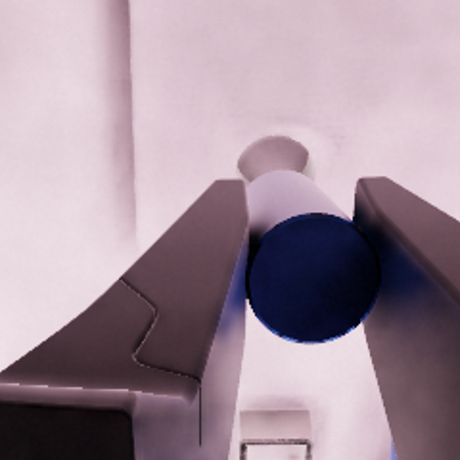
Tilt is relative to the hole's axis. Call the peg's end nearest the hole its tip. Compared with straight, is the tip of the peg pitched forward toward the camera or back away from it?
The tip is pitched back away from the camera.
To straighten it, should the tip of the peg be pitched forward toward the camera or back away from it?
The tip should be pitched forward toward the camera.
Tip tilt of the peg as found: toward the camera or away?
As found, the tip is tilted 13° away from the camera.
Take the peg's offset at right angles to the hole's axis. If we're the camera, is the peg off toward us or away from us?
toward us
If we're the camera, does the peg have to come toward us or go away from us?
away from us
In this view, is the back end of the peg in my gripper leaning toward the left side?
No
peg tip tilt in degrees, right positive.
-3
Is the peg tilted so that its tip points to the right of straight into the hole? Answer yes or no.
no
